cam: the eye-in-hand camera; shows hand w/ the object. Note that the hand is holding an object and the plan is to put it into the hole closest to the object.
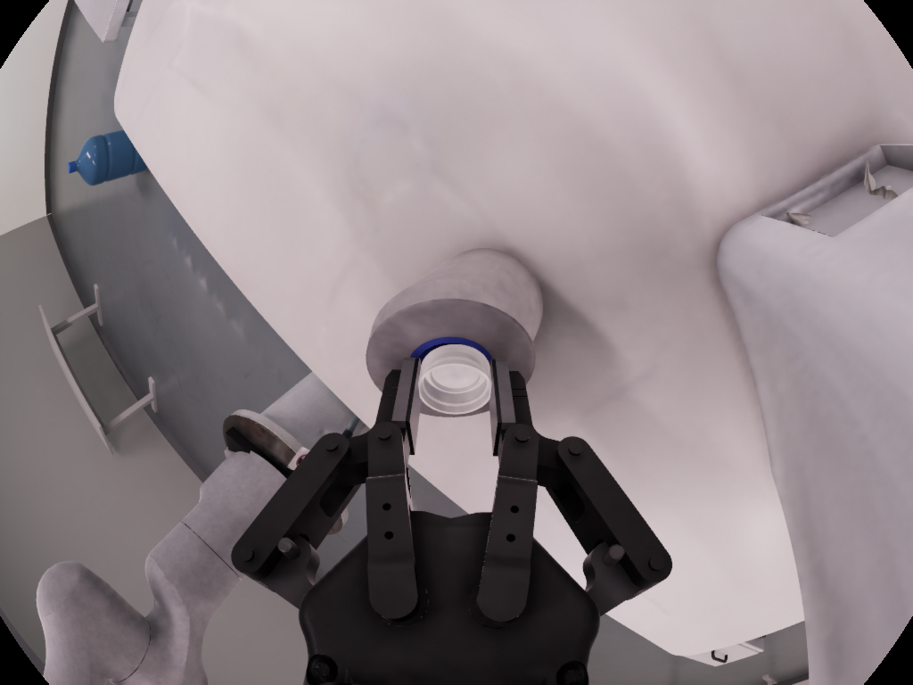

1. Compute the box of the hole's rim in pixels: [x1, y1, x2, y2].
[415, 343, 485, 391]
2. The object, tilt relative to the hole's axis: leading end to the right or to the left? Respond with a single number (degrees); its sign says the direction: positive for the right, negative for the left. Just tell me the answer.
1.1
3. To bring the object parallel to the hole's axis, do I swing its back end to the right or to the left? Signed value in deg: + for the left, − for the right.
-1.1
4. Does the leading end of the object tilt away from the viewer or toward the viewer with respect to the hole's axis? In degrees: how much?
2.6° away
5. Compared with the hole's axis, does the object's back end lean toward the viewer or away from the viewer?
Toward
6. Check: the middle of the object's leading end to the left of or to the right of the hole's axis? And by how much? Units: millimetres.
2.2 mm right
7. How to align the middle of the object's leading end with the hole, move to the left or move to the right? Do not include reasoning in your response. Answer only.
Left
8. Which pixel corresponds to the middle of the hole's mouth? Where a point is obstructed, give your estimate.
(450, 368)
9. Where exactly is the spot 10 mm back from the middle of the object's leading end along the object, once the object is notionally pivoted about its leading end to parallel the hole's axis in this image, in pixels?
(455, 386)
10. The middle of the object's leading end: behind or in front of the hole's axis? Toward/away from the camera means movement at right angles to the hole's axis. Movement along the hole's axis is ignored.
In front
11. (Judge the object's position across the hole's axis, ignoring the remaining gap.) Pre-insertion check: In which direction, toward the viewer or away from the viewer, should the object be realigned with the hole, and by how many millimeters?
Away from the viewer, 2.0 mm
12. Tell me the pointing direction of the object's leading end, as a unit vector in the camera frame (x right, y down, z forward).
[0.01, -0.65, 0.76]
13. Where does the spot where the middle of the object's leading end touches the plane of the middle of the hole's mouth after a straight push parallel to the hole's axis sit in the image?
(455, 365)
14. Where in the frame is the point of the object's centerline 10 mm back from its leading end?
(455, 385)
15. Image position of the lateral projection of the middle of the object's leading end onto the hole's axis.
(450, 372)
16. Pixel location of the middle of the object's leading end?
(455, 369)
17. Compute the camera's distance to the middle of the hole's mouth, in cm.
16.9 cm
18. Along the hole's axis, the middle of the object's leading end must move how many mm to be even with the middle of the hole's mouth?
2.4 mm
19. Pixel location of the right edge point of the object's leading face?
(490, 369)
